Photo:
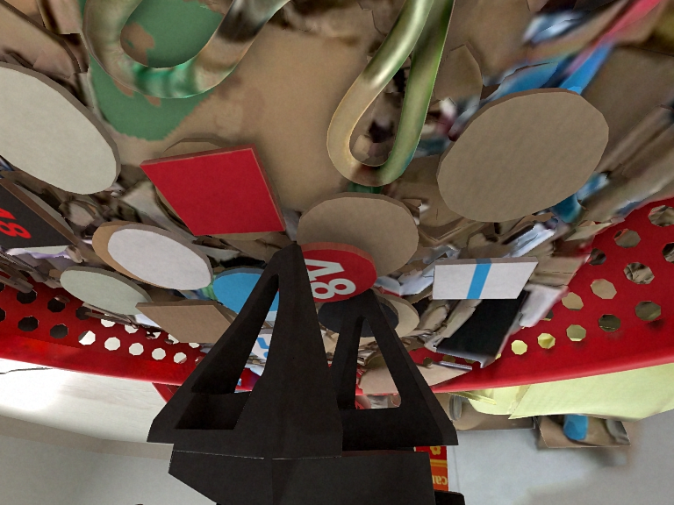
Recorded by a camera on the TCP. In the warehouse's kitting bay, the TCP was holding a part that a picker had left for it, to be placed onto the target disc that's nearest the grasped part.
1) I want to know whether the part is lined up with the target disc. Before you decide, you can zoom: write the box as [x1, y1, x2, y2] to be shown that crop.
[220, 120, 530, 430]
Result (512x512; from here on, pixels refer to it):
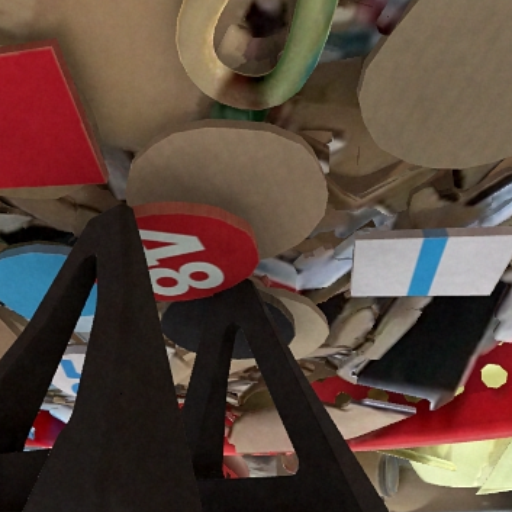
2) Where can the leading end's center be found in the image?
x=168, y=252
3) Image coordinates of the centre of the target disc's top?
x=225, y=206
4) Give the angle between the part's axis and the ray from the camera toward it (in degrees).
60°
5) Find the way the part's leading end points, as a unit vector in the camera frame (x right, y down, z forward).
[-0.02, -0.83, 0.56]
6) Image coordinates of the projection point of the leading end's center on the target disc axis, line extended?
x=224, y=226
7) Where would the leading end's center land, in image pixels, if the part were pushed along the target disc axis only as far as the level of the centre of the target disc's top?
x=171, y=233
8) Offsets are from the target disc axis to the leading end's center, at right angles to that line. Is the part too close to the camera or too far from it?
Too far
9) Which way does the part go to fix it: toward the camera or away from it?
Toward the camera, 15.6 mm.
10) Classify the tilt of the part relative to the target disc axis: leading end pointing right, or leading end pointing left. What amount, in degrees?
left, 7°
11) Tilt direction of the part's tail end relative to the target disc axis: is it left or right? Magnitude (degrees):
right, 7°
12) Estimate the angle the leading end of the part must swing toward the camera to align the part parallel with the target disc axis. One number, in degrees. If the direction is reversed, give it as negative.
-6
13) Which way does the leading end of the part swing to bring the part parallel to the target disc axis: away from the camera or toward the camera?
away
